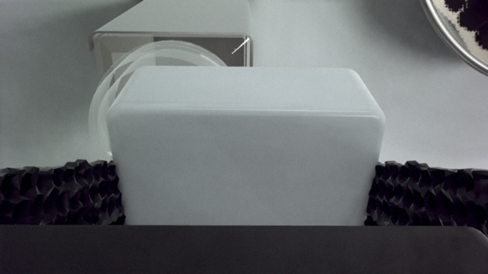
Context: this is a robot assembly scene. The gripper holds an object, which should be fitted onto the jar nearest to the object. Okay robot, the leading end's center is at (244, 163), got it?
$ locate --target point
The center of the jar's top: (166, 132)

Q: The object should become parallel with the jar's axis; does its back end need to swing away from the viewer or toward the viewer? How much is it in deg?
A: 4 degrees toward
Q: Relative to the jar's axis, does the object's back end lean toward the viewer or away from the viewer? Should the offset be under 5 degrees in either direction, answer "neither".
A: neither
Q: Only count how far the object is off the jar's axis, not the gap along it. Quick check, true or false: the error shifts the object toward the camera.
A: True
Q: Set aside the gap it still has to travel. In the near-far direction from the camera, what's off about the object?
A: It's too near the camera.
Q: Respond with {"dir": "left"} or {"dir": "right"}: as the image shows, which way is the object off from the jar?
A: {"dir": "right"}
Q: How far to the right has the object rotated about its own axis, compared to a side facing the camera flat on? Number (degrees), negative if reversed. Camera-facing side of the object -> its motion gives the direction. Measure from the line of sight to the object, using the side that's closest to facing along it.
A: 0
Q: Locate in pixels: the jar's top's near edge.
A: (176, 58)
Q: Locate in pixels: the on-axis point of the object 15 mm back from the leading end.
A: (244, 195)
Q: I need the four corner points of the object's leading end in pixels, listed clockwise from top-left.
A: (130, 64), (362, 67), (334, 241), (152, 238)
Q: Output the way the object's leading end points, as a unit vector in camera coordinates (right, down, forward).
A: [0.01, -0.49, 0.87]
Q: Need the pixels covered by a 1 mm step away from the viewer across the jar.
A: 2.6
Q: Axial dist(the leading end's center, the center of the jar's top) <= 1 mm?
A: no
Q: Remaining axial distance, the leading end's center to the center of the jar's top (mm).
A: 21.8 mm
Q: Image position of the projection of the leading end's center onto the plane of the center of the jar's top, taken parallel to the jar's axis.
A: (244, 132)
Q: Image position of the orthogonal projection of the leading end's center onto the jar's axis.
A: (153, 163)
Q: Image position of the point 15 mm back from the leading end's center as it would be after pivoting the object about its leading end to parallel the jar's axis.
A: (245, 192)
